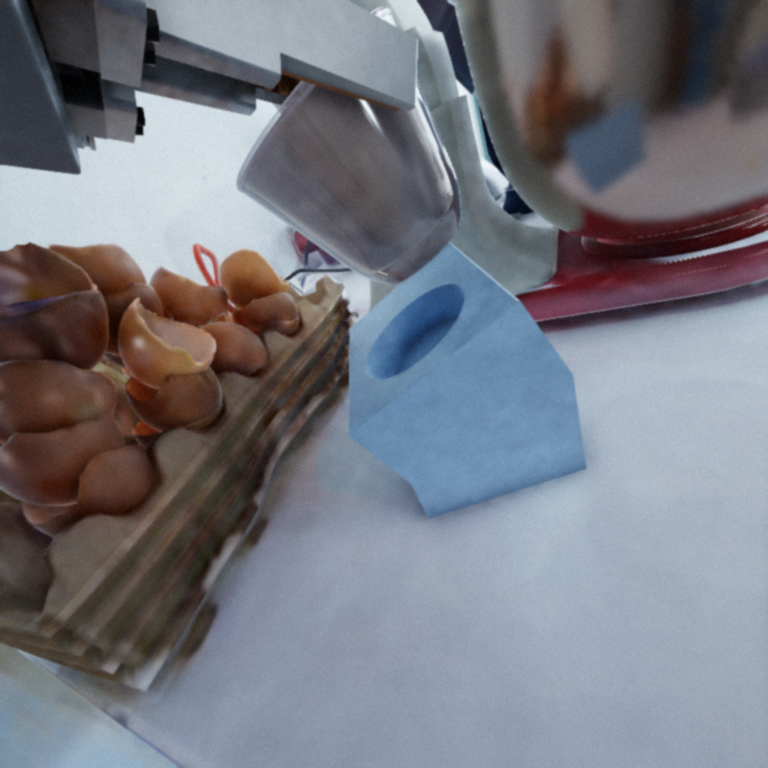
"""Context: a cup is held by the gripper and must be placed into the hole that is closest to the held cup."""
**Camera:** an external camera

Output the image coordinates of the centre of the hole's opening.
(411, 330)

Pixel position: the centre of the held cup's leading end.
(421, 250)

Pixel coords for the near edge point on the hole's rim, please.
(426, 354)

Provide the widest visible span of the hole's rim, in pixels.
128 px

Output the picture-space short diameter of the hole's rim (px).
49 px

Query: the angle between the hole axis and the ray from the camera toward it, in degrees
67 degrees

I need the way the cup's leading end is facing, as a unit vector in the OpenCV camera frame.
[0.66, 0.62, 0.43]

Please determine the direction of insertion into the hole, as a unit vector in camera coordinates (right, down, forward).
[0.67, 0.61, 0.43]

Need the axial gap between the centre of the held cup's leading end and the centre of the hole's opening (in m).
0.0222 m

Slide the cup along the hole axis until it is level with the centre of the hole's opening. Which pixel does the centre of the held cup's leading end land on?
(453, 289)

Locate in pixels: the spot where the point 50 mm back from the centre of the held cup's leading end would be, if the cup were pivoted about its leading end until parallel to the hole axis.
(333, 141)

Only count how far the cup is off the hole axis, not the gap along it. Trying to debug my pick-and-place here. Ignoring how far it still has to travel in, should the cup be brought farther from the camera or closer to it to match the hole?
Closer

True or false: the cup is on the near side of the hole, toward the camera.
False

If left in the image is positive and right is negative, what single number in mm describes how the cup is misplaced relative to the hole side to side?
-25.0 mm

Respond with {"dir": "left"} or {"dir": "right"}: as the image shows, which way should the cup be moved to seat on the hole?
{"dir": "left"}
